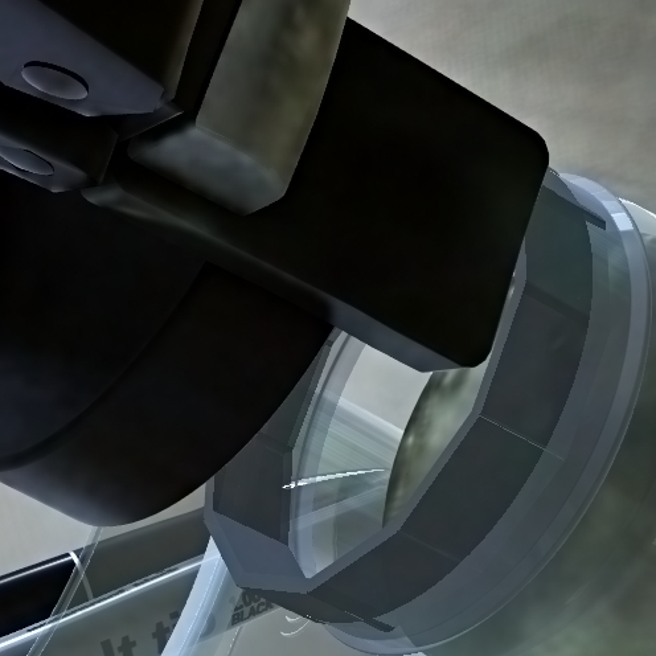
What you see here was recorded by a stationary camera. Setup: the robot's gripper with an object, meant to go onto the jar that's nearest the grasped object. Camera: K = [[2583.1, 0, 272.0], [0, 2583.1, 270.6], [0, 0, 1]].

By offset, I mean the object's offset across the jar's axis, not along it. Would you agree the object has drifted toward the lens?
No
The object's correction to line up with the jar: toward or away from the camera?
Toward
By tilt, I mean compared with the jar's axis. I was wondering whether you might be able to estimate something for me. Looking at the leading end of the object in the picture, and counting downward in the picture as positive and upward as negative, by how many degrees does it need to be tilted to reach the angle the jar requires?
-2°
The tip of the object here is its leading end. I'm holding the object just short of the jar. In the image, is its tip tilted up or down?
Down
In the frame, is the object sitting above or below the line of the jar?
Above
